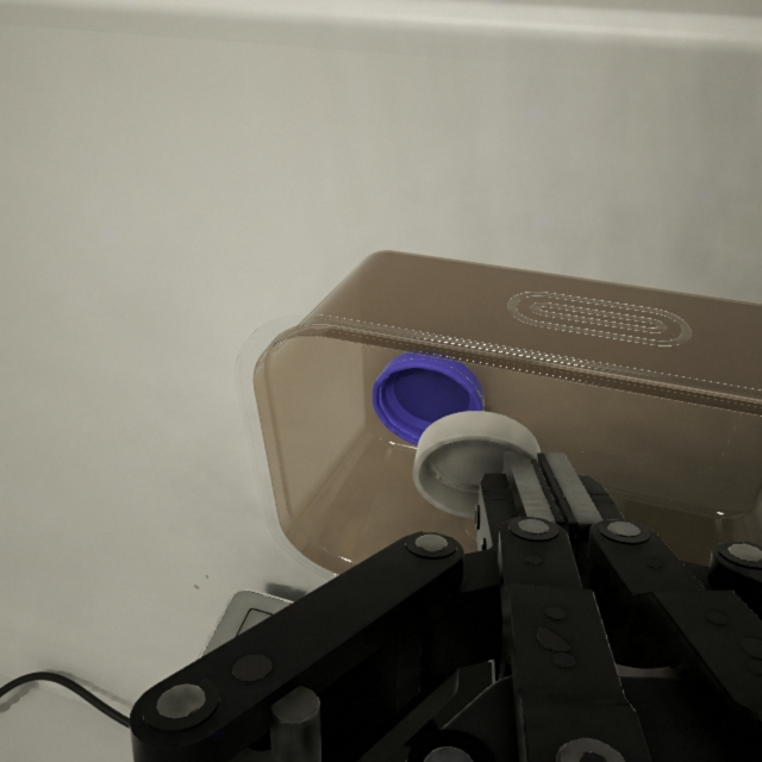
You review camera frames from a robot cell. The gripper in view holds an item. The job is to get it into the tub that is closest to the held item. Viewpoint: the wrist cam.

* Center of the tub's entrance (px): (538, 525)
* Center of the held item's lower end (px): (478, 453)
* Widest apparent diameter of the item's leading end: 123 px
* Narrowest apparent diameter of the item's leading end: 82 px
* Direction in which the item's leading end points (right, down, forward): [0.14, -0.67, 0.73]
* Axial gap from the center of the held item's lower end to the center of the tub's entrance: 3.3 mm
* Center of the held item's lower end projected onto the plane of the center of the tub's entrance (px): (480, 444)
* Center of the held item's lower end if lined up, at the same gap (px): (537, 535)

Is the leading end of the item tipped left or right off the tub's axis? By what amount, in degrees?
10° left

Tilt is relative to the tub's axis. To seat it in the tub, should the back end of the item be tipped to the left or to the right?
left

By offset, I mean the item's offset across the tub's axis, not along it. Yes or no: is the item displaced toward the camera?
Yes

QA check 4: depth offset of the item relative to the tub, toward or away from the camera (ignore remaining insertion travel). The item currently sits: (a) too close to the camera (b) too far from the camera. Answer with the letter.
a
